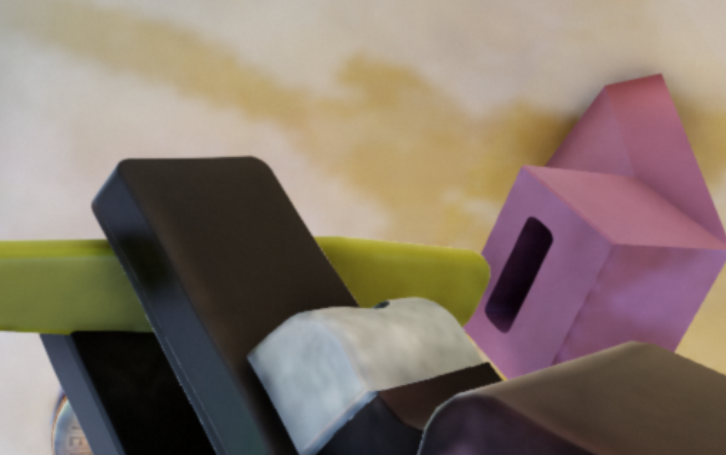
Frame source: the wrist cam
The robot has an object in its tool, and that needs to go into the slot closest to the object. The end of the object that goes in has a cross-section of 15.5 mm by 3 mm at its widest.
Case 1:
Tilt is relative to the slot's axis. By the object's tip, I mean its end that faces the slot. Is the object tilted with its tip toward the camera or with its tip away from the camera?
It's tilted 4.6° with its tip away from the camera.
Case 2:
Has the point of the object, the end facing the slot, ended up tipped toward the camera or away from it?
Away from it
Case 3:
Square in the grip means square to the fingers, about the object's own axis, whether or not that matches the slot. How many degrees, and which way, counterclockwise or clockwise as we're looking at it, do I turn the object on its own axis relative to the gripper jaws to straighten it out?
19.0 degrees clockwise
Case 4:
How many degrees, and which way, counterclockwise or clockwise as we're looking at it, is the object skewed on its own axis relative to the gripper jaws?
19.0 degrees counterclockwise
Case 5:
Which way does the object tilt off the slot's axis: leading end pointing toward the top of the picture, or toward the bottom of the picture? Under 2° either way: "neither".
neither
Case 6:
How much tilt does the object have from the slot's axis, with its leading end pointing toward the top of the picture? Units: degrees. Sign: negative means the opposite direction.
-0.8
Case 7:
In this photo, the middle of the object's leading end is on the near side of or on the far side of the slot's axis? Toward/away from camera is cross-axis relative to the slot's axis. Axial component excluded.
near side
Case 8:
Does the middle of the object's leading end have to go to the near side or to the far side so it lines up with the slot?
far side
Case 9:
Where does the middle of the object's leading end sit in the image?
(477, 295)
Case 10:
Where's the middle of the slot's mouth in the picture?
(517, 275)
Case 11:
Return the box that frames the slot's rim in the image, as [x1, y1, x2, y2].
[484, 216, 553, 333]
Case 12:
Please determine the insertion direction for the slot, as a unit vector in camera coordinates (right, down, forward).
[0.83, 0.09, 0.55]
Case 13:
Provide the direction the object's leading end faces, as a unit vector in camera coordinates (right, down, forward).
[0.78, 0.12, 0.61]
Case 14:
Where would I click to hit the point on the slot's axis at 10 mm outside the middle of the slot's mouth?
(469, 274)
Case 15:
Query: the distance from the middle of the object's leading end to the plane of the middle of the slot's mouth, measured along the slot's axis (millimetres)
10.8
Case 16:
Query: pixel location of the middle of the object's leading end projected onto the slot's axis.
(465, 274)
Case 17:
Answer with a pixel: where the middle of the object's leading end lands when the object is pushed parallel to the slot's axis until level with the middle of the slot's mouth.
(530, 296)
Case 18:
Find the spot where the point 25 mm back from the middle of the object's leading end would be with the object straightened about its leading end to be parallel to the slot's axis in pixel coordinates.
(337, 293)
